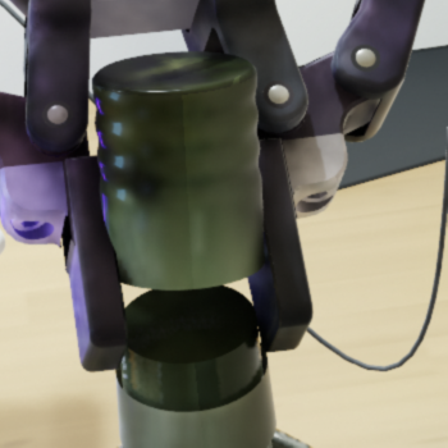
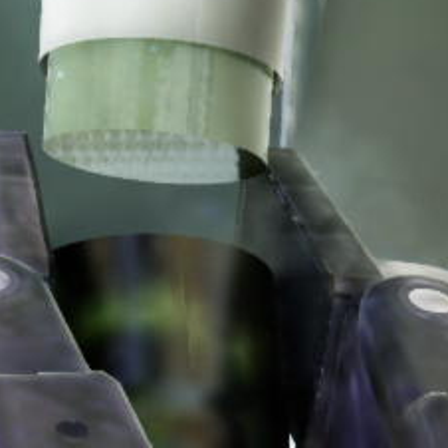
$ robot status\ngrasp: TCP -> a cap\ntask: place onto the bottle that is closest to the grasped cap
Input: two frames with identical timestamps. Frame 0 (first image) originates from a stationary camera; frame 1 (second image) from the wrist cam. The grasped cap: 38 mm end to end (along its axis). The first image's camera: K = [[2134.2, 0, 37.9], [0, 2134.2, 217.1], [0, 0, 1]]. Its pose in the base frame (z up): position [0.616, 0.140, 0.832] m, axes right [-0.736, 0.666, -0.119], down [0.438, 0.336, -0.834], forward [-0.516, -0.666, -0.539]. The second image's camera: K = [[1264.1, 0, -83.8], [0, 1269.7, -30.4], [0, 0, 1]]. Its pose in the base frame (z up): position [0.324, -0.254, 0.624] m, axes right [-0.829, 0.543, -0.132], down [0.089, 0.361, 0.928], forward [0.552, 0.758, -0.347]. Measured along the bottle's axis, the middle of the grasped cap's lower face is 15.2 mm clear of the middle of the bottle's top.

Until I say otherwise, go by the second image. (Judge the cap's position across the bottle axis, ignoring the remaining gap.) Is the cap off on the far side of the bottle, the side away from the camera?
Yes

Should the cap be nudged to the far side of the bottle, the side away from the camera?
No

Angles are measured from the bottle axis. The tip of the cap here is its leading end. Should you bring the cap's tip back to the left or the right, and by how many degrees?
The right, 7°

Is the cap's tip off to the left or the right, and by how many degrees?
The left, 7°

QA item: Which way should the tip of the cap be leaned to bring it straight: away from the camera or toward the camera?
The tip should be leaned 14° toward the camera.

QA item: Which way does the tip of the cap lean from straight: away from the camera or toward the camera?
The tip leans 14° away from the camera.

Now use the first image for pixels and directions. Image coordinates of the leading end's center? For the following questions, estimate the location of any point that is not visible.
(184, 263)

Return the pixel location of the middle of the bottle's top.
(186, 321)

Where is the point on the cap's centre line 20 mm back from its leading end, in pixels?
(179, 162)

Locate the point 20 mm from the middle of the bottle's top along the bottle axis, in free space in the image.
(178, 236)

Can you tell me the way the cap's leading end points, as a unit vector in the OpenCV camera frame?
[0.08, 0.95, 0.30]

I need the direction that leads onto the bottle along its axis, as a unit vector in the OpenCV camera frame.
[0.12, 0.83, 0.54]

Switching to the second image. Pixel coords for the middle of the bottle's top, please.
(152, 158)

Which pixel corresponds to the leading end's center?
(144, 286)

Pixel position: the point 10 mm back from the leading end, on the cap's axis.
(148, 368)

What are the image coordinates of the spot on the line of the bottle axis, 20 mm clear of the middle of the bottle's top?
(141, 324)

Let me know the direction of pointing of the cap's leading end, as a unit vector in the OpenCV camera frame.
[0.05, -0.81, 0.58]

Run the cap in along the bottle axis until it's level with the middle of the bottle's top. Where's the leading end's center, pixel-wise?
(152, 162)

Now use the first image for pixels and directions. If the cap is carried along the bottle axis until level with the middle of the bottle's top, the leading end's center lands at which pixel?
(191, 327)
